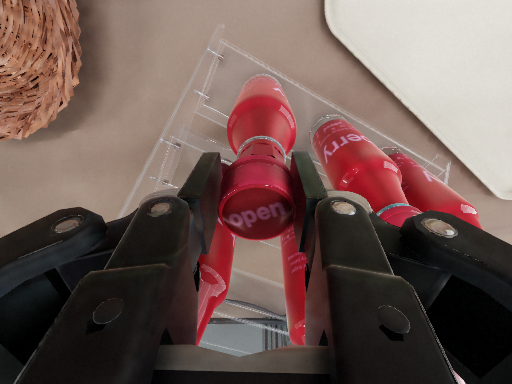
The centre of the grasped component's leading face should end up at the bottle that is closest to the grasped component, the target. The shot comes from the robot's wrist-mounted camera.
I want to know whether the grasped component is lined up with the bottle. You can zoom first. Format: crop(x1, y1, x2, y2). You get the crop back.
crop(180, 100, 320, 240)
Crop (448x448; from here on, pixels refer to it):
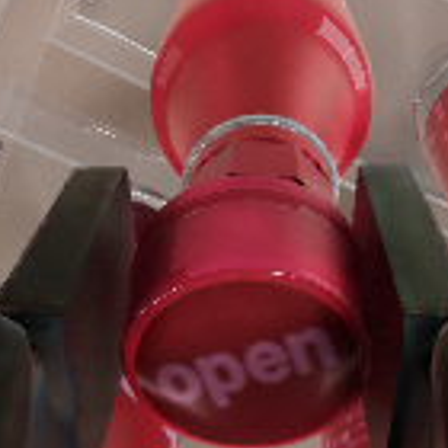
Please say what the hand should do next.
Swing the grasped component's rear end 4° towards the camera, pivoting on its leading end. Move the grasped component 1 mm right and 3 mm away from the camera. Then slide it straight on.
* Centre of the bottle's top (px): [258, 246]
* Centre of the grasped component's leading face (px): [248, 277]
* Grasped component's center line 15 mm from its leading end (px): [247, 356]
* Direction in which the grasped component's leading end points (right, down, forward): [0.01, -0.60, 0.80]
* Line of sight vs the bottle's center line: 29°
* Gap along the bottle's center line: 13 mm
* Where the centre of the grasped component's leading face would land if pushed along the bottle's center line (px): [250, 228]
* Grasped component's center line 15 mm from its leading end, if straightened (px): [245, 348]
